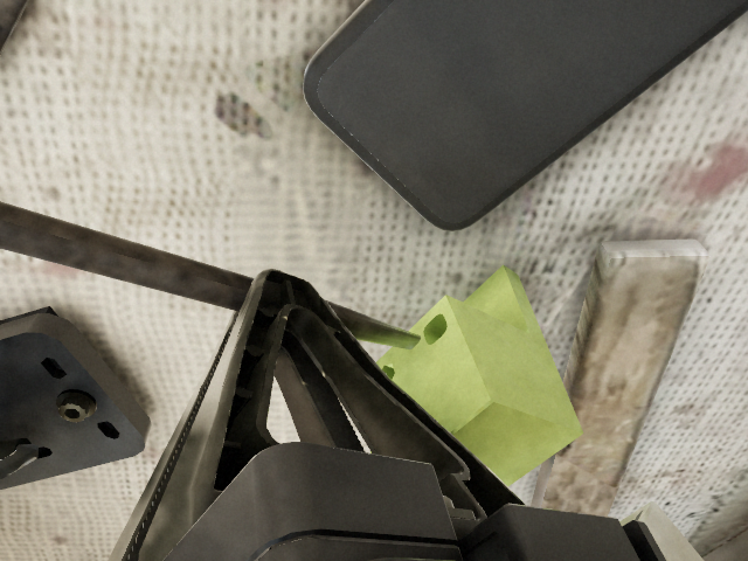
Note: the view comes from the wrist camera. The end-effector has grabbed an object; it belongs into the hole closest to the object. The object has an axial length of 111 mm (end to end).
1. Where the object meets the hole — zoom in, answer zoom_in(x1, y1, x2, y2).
zoom_in(320, 240, 470, 390)
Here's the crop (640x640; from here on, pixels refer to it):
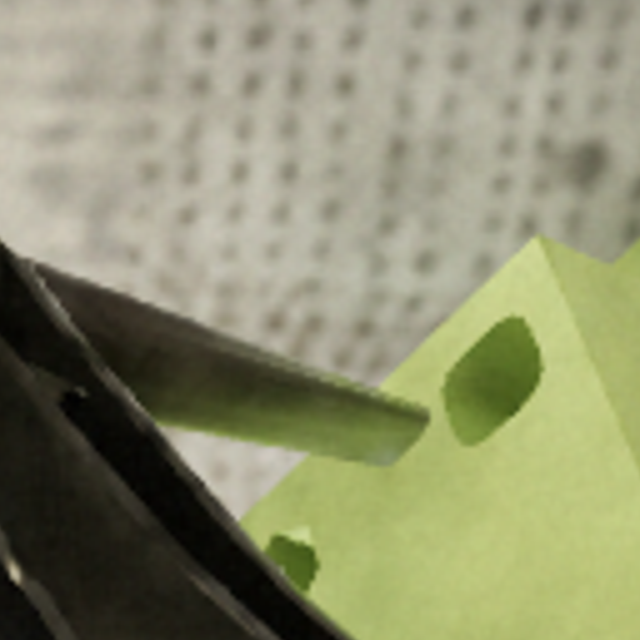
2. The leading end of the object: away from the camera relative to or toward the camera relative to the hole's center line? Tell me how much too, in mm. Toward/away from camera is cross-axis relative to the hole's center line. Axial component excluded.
away, 3 mm
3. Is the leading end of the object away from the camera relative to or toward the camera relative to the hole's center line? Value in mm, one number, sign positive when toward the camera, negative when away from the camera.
-3
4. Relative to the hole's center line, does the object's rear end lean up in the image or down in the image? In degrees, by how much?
down, 4°
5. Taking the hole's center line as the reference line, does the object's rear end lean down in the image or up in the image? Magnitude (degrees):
down, 4°
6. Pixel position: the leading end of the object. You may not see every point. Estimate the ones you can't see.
(405, 437)
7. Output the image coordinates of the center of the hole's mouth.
(491, 380)
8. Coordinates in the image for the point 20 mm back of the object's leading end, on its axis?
(157, 368)
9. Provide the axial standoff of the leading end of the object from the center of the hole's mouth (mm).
2 mm
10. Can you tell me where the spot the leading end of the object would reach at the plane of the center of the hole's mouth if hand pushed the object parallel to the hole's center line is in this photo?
(433, 448)
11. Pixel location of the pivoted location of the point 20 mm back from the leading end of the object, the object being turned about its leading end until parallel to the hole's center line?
(167, 345)
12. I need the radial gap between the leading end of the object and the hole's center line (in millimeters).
6 mm
